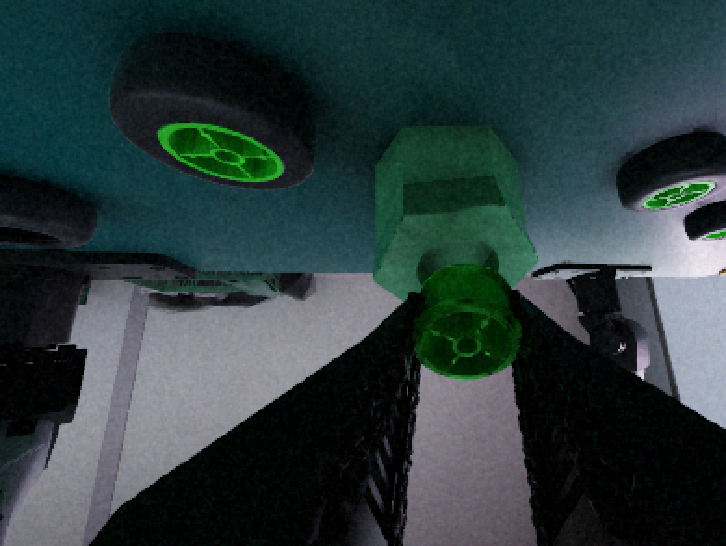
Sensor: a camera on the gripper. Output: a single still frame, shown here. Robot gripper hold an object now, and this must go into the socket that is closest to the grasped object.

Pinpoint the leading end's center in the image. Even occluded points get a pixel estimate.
(466, 301)
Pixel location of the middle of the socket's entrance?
(458, 270)
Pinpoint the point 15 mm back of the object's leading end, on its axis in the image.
(466, 330)
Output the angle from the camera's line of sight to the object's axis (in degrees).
38
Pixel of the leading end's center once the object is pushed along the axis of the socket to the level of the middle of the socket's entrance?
(458, 262)
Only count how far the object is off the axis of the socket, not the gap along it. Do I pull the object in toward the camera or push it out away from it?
Push it out away from the camera, 5.0 mm.
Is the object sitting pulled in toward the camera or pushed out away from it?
Pulled in toward the camera, 5.0 mm.
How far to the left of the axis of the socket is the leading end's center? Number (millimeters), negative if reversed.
-0.8
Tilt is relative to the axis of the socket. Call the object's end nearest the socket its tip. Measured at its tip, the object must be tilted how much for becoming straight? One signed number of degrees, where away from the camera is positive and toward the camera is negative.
-16°
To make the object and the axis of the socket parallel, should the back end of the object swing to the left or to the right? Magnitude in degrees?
6° right
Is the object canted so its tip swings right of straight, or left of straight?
Right
